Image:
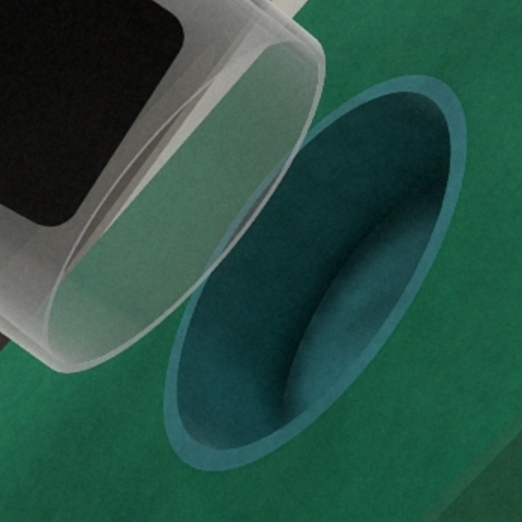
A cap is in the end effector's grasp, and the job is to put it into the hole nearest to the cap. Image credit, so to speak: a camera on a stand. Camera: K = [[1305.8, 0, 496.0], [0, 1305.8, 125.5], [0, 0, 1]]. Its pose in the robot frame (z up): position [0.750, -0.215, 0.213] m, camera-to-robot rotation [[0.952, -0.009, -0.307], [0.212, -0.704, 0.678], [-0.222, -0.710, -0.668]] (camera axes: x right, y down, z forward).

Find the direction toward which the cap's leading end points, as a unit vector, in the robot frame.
[0.48, 0.02, -0.88]

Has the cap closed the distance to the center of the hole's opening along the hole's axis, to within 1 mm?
No

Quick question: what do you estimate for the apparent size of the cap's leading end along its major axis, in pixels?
419 px

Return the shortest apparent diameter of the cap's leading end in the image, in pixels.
129 px

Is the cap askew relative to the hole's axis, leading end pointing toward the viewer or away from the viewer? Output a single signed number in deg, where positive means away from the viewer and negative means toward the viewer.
-1

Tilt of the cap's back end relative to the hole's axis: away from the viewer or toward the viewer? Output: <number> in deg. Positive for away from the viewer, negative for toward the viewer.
1

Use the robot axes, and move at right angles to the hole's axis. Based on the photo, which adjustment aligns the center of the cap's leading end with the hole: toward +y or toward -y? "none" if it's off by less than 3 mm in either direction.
none

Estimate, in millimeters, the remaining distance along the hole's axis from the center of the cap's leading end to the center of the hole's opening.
16.6 mm

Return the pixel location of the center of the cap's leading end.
x=181, y=195

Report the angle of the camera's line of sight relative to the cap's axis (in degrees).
72 degrees

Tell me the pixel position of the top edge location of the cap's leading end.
x=308, y=36

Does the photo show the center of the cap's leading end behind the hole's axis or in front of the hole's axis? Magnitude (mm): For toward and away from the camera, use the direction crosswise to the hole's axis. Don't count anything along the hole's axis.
Behind, 1.4 mm

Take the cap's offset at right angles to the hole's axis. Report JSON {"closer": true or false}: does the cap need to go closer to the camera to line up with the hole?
{"closer": true}

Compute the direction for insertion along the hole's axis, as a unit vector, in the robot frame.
[0.50, 0.09, -0.86]

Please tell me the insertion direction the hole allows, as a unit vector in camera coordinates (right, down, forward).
[0.69, 0.54, 0.48]

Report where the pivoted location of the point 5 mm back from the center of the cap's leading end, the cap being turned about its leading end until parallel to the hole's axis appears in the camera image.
x=144, y=171

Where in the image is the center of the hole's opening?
x=306, y=260

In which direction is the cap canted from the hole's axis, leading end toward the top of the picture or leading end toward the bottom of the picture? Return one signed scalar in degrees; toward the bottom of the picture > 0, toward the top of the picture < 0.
4

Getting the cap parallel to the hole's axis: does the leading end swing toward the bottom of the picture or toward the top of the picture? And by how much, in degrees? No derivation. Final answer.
Up, 4 degrees
